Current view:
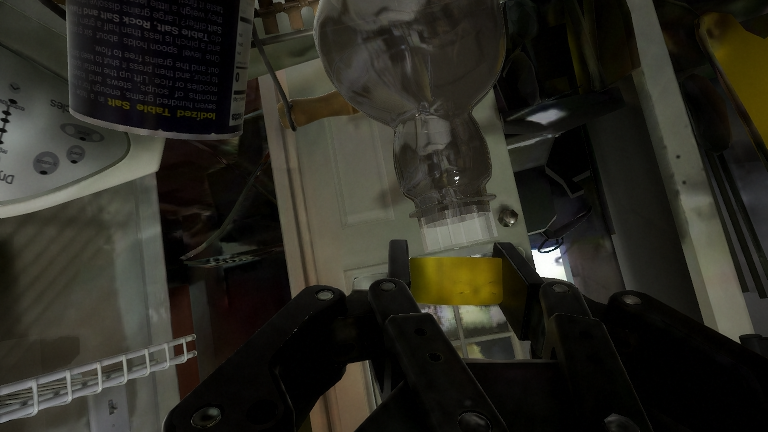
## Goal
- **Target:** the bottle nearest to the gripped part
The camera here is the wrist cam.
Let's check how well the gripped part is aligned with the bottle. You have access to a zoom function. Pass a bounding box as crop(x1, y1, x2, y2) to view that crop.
crop(360, 160, 540, 340)
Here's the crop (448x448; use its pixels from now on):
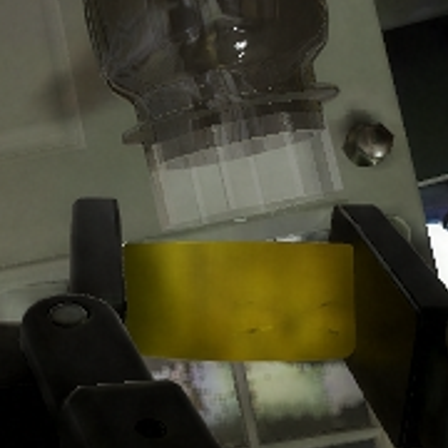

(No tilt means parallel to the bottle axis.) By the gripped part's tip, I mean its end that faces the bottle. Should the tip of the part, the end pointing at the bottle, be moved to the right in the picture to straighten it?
No
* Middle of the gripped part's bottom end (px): [235, 244]
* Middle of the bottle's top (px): [250, 211]
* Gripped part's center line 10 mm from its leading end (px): [237, 311]
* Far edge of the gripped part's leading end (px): [237, 248]
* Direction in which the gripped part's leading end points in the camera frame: [0.01, -0.99, 0.13]
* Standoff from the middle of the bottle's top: 5 mm
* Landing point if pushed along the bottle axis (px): [229, 214]
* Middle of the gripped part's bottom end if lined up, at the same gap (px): [256, 241]
